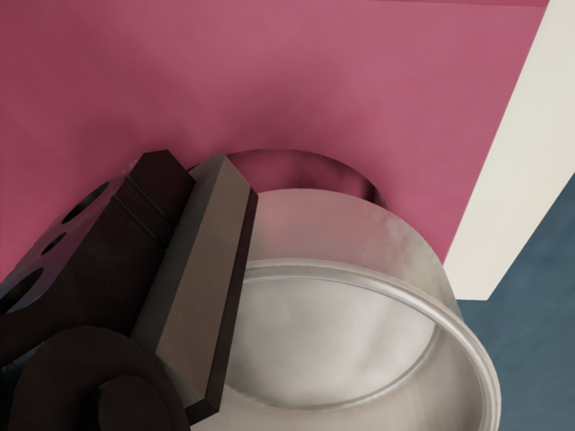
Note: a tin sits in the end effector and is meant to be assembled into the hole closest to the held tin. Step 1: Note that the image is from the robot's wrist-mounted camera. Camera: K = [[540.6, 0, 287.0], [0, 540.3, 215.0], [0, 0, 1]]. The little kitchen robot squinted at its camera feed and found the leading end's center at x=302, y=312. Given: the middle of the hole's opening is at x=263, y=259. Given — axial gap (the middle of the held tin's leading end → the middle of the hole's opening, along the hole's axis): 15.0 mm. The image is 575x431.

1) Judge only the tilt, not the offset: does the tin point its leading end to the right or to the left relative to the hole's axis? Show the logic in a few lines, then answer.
Leading end at x=302, y=312
20 mm back along its center line: x=298, y=414
If it were straight, that would be at x=327, y=429
The difference has a component of 26.5 px to the left
At about 7.52 px/mm, that's 26.5 / 7.52 = 3.5 mm
Its rear end leans asin(3.5 / 20) = 10° that way, so its leading end points to the right
=> Right

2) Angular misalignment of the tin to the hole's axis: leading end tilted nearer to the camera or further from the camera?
Further

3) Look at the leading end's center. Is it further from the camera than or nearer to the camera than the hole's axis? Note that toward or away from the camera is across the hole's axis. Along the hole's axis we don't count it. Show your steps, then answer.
Leading end at x=302, y=312, hole at x=263, y=259
Gap along the axis ≈ 15.0 mm
Pushed straight in, it lands at x=289, y=247
Its miss has a component of 6.9 px nearer to the camera
Scale that way ≈ 3.77 px/mm
Offset = 6.9 / 3.77 = 1.8 mm
=> Nearer
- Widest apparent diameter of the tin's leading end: 291 px
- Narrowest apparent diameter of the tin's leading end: 223 px
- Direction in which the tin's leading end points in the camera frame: [0.06, -0.51, 0.86]
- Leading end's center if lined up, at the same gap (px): x=273, y=325
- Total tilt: 16 degrees
